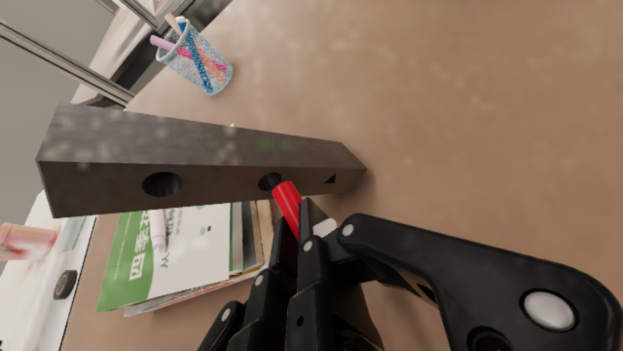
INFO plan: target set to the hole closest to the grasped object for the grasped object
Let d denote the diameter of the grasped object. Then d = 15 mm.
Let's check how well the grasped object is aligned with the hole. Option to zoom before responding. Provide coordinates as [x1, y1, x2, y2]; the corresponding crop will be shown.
[230, 130, 330, 230]
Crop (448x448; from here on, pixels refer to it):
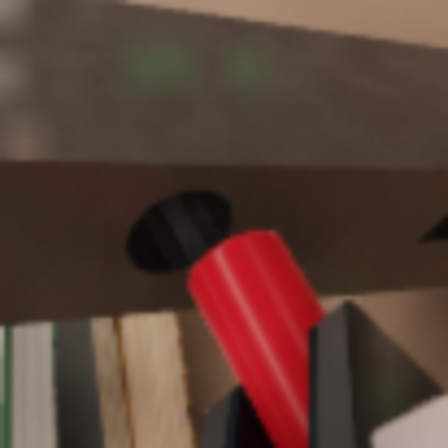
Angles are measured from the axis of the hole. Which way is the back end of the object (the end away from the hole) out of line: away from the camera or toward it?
Away from the camera
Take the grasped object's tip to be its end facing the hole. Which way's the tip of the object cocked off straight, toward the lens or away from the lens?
Toward
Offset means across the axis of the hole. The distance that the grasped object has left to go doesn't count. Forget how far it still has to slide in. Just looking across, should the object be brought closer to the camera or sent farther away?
farther away
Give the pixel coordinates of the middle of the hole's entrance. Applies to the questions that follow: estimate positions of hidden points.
[180, 232]
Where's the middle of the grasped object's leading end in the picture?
[232, 258]
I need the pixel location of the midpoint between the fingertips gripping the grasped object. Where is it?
[328, 400]
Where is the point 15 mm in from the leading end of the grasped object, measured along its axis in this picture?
[280, 343]
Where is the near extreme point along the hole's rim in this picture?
[160, 199]
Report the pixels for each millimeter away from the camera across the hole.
4.1
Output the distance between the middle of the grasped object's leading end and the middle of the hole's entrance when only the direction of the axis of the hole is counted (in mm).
11.7
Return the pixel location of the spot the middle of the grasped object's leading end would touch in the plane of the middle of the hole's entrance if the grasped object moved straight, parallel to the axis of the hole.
[200, 205]
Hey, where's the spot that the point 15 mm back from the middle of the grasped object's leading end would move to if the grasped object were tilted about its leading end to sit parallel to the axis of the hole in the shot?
[278, 334]
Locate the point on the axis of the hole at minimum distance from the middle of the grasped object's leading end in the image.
[210, 286]
